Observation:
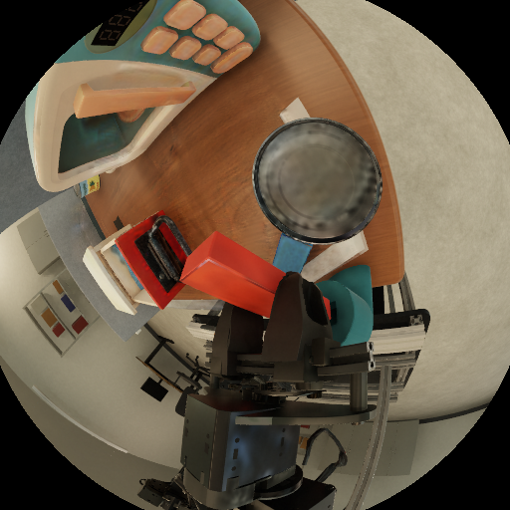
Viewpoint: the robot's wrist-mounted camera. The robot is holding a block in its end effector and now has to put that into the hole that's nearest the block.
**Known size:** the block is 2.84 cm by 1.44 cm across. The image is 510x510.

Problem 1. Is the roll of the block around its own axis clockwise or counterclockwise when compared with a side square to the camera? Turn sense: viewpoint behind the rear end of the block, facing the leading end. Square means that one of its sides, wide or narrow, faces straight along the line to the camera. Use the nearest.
counterclockwise
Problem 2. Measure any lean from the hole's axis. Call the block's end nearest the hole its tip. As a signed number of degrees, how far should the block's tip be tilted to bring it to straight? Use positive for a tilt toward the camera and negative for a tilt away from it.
+5°
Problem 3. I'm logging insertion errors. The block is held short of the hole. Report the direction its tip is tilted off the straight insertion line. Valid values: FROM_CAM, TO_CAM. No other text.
FROM_CAM
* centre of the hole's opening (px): (318, 317)
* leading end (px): (312, 314)
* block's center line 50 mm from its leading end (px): (260, 290)
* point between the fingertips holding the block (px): (271, 285)
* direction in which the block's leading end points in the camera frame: [0.74, 0.45, 0.50]
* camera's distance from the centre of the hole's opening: 14.1 cm
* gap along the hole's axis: 6.8 mm
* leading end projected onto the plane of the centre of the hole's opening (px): (318, 317)
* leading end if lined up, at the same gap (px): (312, 315)
